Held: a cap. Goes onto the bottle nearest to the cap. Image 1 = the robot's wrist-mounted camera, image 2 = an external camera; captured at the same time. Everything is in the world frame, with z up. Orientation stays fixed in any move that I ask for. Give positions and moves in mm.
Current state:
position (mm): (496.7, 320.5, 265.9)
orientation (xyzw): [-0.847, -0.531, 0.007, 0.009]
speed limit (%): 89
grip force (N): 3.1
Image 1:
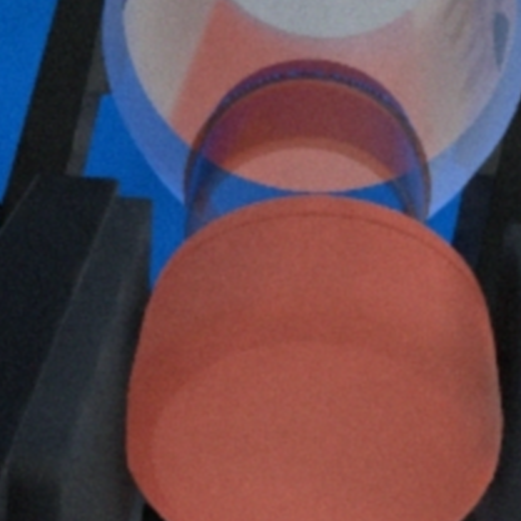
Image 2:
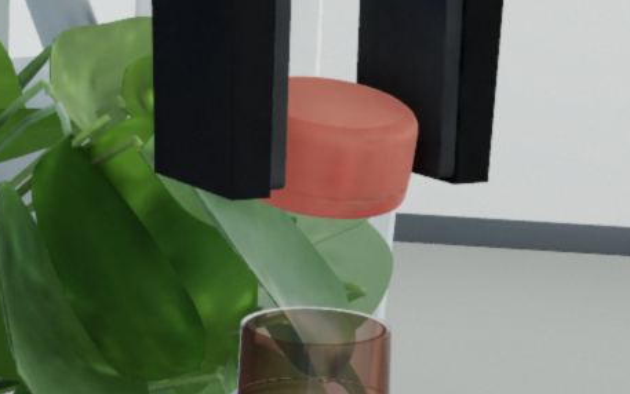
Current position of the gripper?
(496.7, 320.5, 265.9)
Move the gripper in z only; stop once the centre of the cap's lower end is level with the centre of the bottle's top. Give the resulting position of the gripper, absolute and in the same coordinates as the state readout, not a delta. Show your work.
Now at (496.7, 320.5, 265.9)
Move by (0.0, 0.0, -23.0)
x: 496.7 + 0.0 = 496.7
y: 320.5 + 0.0 = 320.5
z: 265.9 - 23.0 = 242.9
Answer: (496.7, 320.5, 242.9)
